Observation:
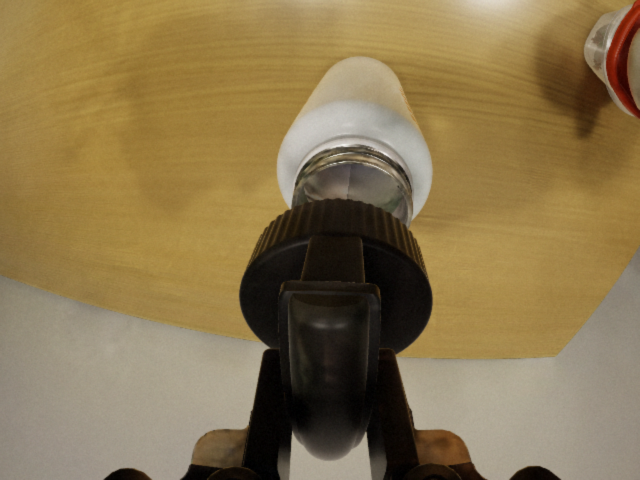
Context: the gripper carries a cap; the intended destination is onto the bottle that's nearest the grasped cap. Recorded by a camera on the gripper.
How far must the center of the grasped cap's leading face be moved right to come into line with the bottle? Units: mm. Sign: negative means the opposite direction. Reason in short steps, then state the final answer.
Leading end at (337,273), bottle at (351,215)
Gap along the axis ≈ 36.4 mm
Pushed straight on, it lands at (344,219)
Its miss has a component of 6.0 px left
Scale that way ≈ 2.08 px/mm
Offset = 6.0 / 2.08 = 2.9 mm
So: +2.9
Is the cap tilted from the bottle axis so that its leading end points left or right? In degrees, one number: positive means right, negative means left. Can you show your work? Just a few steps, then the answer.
Leading end at (337,273)
50 mm back along its center line: (330,385)
If it were straight, that would be at (320,390)
The difference has a component of 9.4 px right
At about 3.41 px/mm, that's 9.4 / 3.41 = 2.8 mm
Its tail end leans asin(2.8 / 50) = 3° that way, so its leading end points left
So: -3
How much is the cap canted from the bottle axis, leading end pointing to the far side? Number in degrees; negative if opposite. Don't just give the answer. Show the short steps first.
If it were straight, the cap would be seen about 46° from end-on
It's seen about 41° from end-on
Its tail end leans 46 - 41 = 5° to the near side, so its leading end points to the far side
So: +5
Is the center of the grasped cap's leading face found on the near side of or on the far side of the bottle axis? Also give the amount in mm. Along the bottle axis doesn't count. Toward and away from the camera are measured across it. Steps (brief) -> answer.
Leading end at (337,273), bottle at (351,215)
Gap along the axis ≈ 36.4 mm
Pushed straight on, it lands at (344,219)
Its miss has a component of 4.8 px to the far side
Scale that way ≈ 1.69 px/mm
Offset = 4.8 / 1.69 = 2.8 mm
So: 2.8 mm to the far side
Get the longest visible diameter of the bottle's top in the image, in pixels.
121
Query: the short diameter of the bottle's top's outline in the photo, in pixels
99
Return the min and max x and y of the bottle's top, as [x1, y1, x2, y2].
[291, 160, 411, 260]
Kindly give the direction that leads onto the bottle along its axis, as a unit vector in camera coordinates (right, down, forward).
[0.14, -0.63, 0.76]
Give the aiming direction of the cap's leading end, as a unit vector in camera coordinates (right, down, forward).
[0.08, -0.57, 0.82]
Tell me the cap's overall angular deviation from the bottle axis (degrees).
6
